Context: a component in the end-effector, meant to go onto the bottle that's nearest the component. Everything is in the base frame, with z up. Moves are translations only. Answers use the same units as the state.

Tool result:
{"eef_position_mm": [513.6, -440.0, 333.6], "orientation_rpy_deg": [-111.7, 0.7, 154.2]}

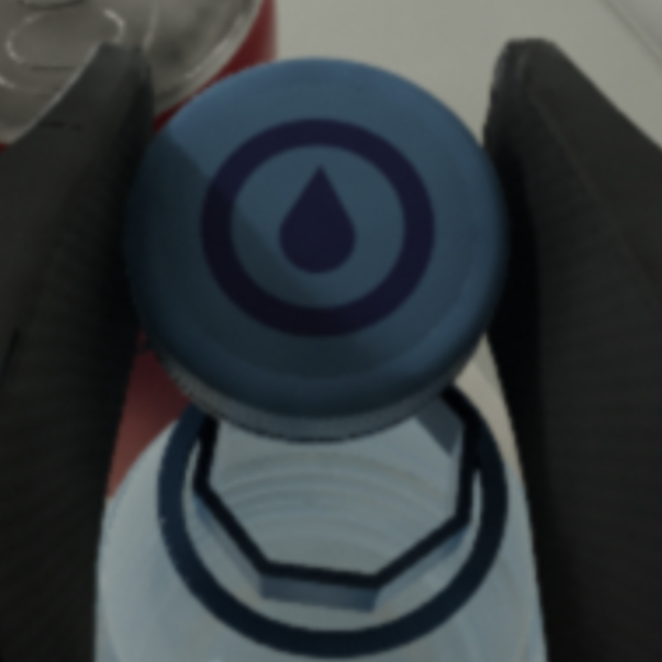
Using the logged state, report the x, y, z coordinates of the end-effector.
[513.6, -440.0, 333.6]
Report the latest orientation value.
[-111.7, 0.7, 154.2]
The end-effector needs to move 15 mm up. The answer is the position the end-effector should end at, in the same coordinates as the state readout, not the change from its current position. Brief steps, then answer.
Now at [513.6, -440.0, 333.6]
Move by [0.0, 0.0, 15.0]
x: 513.6 + 0.0 = 513.6
y: -440.0 + 0.0 = -440.0
z: 333.6 + 15.0 = 348.6
Answer: [513.6, -440.0, 348.6]
